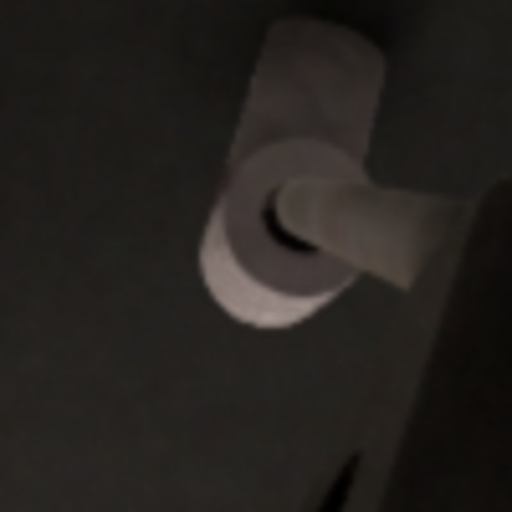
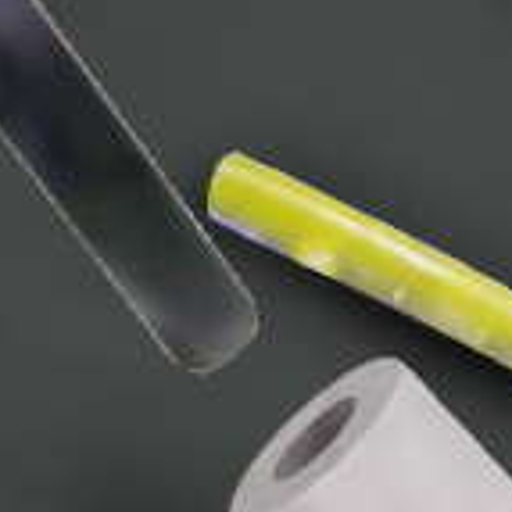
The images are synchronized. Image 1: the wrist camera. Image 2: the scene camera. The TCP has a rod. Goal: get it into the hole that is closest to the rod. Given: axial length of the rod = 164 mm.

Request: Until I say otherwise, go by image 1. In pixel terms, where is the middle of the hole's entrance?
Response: (301, 216)
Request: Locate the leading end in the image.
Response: (308, 208)
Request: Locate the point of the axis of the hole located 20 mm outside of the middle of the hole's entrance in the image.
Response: (323, 190)
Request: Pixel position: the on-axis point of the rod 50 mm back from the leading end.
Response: (380, 230)
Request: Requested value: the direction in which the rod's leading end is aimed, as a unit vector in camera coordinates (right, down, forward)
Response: [-0.11, 0.09, 0.99]
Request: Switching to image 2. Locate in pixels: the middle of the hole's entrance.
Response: (314, 439)
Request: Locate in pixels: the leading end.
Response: (226, 348)
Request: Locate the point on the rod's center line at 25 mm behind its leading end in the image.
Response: (31, 85)
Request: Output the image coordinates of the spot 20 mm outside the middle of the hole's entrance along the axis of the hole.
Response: (139, 256)
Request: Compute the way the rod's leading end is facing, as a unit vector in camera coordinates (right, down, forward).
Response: [0.56, 0.71, 0.43]
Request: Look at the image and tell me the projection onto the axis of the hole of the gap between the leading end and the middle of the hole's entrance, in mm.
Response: 10.3 mm
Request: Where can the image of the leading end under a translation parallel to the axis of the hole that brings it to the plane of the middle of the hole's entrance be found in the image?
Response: (315, 441)
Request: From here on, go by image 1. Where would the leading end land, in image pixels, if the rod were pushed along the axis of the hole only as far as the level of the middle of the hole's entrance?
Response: (298, 221)
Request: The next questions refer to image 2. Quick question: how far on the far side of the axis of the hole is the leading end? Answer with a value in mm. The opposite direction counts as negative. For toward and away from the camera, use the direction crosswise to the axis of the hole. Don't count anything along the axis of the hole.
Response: -0.7
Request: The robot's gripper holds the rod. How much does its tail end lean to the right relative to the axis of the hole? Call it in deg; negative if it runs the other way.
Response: 7
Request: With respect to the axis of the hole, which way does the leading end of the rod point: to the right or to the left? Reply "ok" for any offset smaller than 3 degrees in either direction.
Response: left
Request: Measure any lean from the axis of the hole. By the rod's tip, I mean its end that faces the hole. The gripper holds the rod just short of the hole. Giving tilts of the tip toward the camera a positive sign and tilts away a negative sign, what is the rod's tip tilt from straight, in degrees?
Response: -8°
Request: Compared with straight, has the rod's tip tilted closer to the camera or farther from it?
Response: Farther from the camera.
